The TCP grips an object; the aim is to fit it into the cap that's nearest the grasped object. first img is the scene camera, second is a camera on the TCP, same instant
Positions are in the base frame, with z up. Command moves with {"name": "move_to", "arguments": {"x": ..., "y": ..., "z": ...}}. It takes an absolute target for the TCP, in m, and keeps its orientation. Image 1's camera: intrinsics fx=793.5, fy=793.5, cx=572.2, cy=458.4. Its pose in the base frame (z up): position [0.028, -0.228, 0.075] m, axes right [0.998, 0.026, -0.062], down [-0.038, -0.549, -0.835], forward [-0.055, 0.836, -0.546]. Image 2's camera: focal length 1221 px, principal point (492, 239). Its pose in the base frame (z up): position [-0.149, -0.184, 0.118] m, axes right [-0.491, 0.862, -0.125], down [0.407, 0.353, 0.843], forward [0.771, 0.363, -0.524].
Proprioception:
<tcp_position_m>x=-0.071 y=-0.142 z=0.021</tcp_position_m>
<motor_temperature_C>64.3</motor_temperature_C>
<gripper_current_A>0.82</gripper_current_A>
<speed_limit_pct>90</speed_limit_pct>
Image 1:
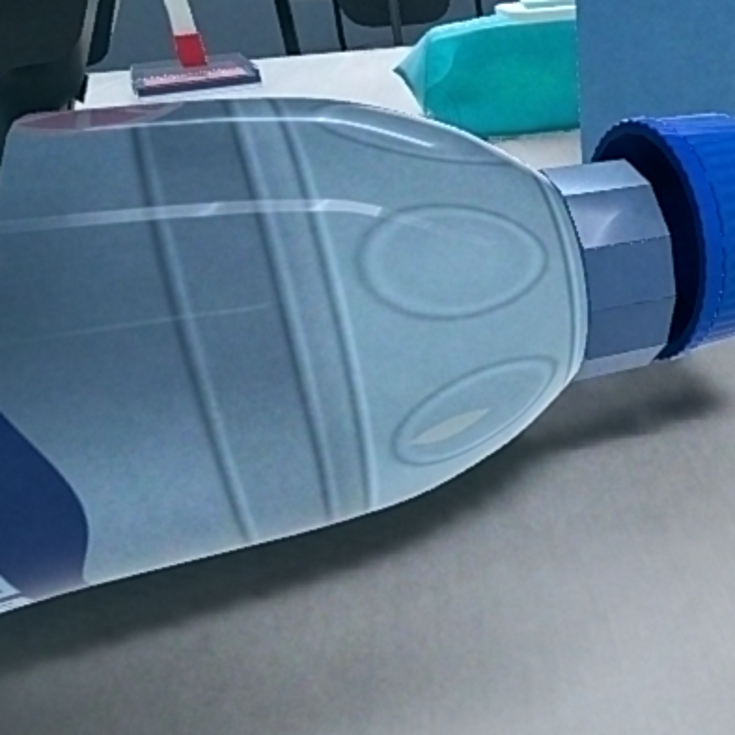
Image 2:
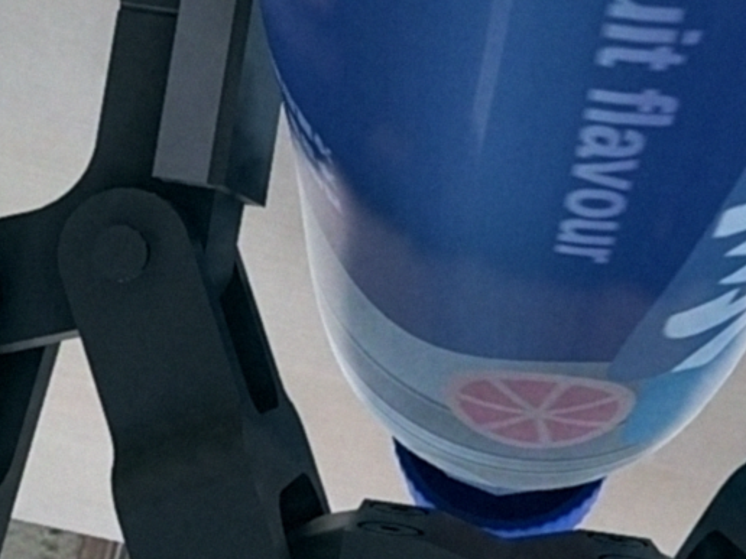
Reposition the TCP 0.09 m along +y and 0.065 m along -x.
{"name": "move_to", "arguments": {"x": -0.136, "y": -0.052, "z": 0.021}}
